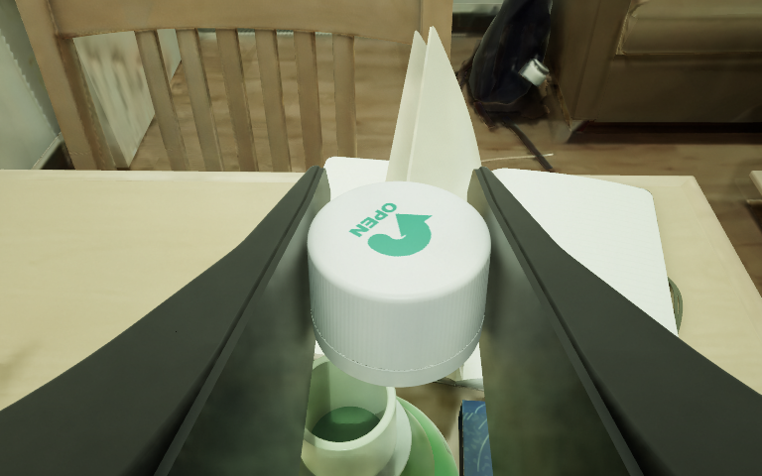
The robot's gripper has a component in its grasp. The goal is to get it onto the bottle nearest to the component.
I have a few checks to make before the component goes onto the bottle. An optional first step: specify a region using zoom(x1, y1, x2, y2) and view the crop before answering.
zoom(250, 50, 670, 470)
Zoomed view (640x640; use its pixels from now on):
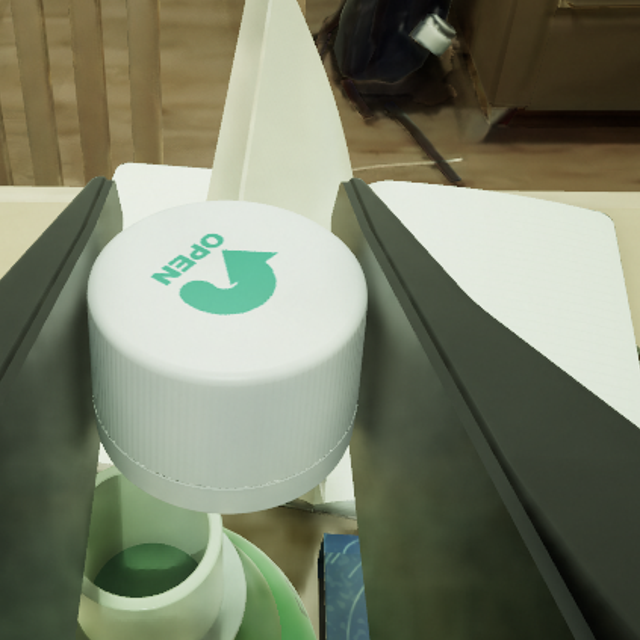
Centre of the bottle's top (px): (140, 529)
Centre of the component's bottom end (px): (224, 406)
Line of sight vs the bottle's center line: 29 degrees
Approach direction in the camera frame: [0.02, 0.70, 0.71]
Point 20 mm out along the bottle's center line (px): (129, 456)
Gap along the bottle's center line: 34.2 mm
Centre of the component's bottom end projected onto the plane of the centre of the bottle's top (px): (224, 543)
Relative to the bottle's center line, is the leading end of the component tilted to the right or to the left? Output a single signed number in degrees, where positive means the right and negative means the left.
-1
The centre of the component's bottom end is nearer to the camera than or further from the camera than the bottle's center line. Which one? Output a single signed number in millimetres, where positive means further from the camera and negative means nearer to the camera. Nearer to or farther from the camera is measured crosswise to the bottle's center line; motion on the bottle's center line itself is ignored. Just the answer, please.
-3.3
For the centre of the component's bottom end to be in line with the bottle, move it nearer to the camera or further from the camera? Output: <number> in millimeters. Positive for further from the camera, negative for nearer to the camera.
+3.3
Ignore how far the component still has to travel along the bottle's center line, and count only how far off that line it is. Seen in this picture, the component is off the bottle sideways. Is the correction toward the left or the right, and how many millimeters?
Toward the left, 12.5 mm
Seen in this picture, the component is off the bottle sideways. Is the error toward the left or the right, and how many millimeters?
Toward the right, 12.5 mm
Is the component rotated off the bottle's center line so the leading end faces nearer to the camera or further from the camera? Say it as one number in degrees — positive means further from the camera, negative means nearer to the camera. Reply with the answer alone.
-5
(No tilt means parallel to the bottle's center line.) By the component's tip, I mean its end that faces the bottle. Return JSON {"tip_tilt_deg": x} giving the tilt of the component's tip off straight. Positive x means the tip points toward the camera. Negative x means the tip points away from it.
{"tip_tilt_deg": 5}
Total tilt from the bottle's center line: 5 degrees
